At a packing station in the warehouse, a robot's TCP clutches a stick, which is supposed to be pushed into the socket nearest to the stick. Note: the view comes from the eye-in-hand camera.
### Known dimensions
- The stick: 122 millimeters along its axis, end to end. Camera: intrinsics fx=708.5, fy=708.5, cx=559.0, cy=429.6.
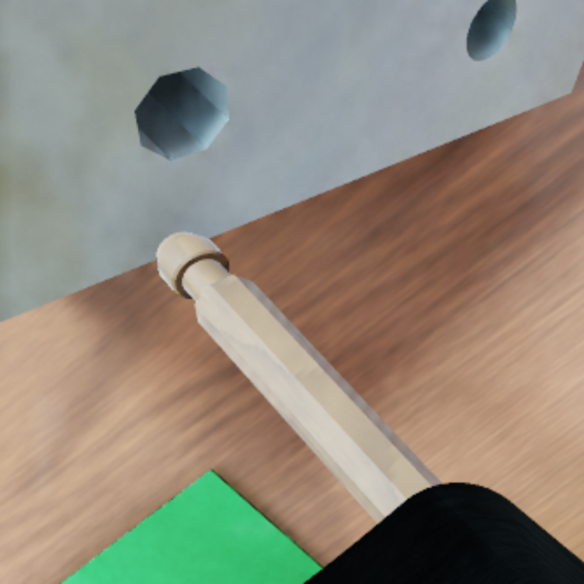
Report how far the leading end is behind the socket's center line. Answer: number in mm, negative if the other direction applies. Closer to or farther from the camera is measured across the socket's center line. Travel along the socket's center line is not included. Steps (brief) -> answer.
Leading end at (177, 249), socket at (184, 115)
Gap along the axis ≈ 17.1 mm
Pushed straight in, it lands at (99, 169)
Its miss has a component of 13.0 px toward the viewer
Scale that way ≈ 5.92 px/mm
Offset = 13.0 / 5.92 = 2.2 mm
Answer: -2.2

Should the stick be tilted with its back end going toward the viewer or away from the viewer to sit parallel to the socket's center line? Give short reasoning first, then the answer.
If it were straight, the stick would be seen about 53° from end-on
It's seen about 47° from end-on
Its back end leans 53 - 47 = 6° toward the viewer, so its leading end points away from the viewer
Answer: Away

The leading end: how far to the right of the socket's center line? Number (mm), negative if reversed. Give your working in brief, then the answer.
Leading end at (177, 249), socket at (184, 115)
Gap along the axis ≈ 17.1 mm
Pushed straight in, it lands at (99, 169)
Its miss has a component of 98.2 px to the left
Scale that way ≈ 7.13 px/mm
Offset = 98.2 / 7.13 = 13.8 mm
Answer: -13.8

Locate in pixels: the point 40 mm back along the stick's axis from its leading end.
(361, 450)

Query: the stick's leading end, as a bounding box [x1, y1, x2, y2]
[151, 227, 202, 270]

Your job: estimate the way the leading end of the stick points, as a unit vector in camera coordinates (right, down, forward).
[-0.69, -0.68, 0.25]

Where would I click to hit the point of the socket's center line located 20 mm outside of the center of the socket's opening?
(274, 203)

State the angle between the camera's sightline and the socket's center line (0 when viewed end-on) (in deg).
47 degrees

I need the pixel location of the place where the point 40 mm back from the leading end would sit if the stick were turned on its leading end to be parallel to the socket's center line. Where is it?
(376, 452)
